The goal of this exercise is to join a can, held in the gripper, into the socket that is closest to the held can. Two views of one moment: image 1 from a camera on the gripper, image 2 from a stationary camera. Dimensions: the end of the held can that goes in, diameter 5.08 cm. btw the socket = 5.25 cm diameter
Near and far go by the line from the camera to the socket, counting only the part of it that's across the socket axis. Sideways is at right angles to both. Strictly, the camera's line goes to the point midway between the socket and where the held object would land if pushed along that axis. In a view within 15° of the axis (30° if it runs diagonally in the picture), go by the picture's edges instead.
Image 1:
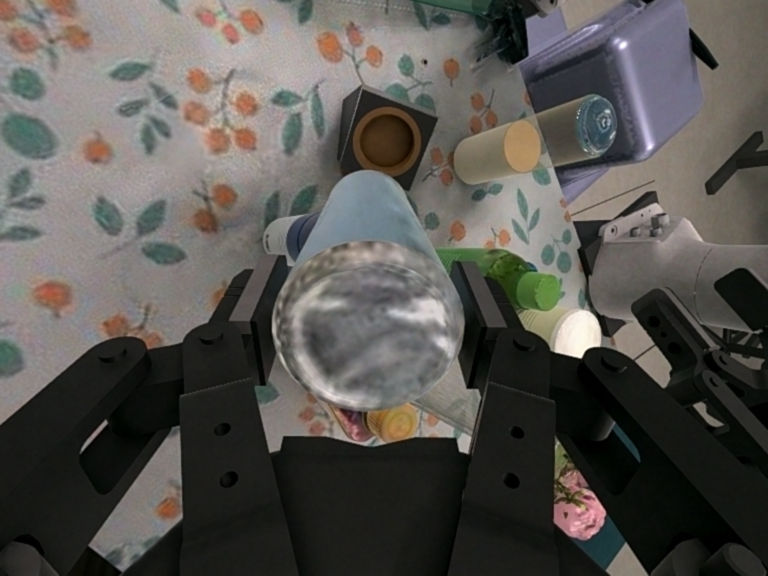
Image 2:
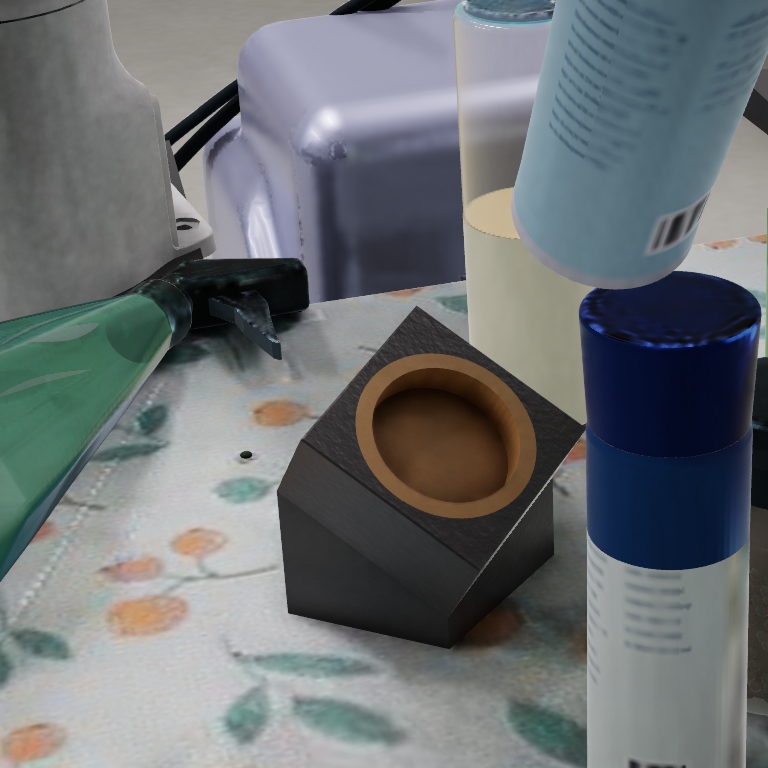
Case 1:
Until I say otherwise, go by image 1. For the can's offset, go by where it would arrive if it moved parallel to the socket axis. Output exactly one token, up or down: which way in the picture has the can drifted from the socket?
down

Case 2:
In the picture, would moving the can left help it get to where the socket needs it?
No

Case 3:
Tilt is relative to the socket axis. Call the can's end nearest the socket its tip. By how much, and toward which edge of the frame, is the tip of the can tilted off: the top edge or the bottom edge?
9° toward the bottom edge

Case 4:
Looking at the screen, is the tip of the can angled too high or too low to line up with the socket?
Too low
